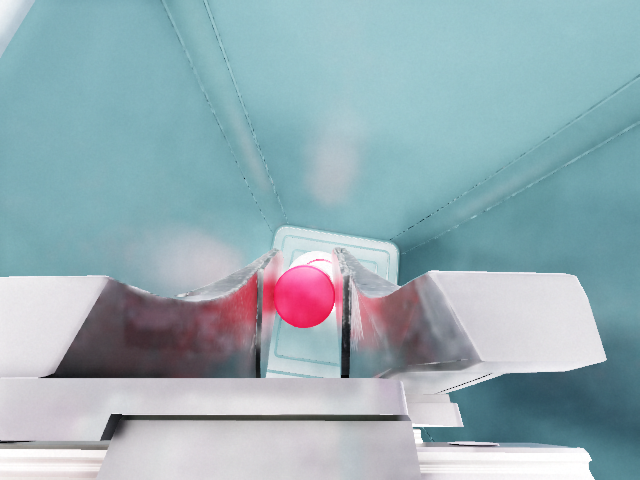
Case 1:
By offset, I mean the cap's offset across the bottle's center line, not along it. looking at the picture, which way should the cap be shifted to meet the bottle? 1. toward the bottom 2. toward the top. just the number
2
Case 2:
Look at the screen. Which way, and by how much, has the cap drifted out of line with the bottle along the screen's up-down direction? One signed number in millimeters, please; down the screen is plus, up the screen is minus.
+10.0 mm
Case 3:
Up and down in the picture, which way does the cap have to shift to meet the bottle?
Up
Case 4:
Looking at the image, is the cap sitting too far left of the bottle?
Yes
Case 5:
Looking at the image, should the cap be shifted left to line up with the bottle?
No
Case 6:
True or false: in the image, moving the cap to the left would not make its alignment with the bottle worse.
False
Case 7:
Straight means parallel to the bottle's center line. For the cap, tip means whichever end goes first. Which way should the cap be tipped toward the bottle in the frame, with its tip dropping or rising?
dropping
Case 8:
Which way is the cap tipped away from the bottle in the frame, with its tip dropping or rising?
rising
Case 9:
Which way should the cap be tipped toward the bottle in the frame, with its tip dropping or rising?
dropping
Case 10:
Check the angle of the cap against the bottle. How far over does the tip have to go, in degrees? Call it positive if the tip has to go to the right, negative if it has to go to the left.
-5°
